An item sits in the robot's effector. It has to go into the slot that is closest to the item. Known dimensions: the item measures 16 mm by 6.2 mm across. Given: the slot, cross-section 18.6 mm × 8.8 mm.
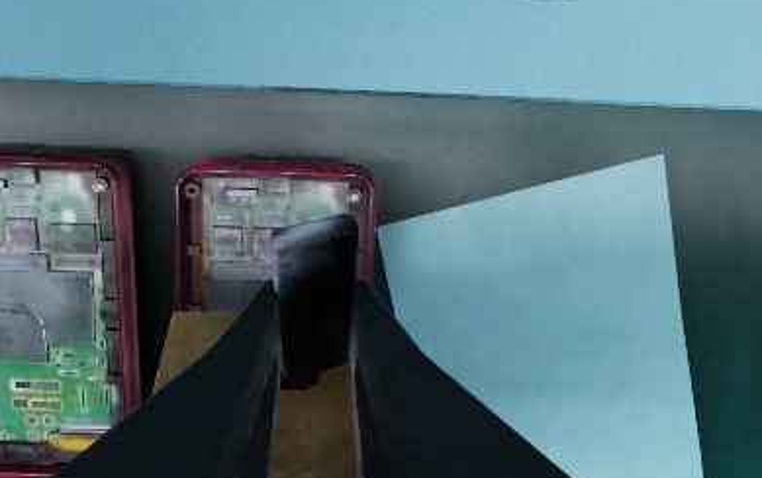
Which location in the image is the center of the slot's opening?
[281, 371]
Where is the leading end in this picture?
[315, 365]
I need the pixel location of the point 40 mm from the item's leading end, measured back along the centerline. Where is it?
[315, 250]
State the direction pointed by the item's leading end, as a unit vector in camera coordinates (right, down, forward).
[0.01, 0.75, 0.66]
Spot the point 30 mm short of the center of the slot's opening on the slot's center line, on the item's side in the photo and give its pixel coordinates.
[277, 295]
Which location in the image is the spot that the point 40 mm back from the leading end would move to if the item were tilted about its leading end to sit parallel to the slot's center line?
[318, 251]
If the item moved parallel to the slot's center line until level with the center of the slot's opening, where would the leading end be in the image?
[315, 374]
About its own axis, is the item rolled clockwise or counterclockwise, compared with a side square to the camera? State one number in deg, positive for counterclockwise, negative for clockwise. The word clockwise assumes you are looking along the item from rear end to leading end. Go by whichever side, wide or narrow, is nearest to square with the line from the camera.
+18
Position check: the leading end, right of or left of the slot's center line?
right
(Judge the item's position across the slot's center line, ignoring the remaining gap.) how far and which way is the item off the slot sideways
8.0 mm right
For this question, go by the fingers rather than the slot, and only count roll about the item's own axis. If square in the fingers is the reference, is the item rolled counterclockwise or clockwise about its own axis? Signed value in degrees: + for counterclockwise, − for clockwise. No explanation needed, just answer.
+19
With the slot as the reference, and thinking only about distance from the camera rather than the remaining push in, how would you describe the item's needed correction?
Further from the camera
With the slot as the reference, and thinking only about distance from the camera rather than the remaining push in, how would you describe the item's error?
Closer to the camera than the target
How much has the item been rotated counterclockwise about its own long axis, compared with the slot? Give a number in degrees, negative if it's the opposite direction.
+19
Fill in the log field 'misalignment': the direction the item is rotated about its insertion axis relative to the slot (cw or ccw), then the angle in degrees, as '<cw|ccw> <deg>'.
ccw 19
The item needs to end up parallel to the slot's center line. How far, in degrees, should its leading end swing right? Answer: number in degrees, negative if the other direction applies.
-1
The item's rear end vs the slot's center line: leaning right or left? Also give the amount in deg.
left, 1°
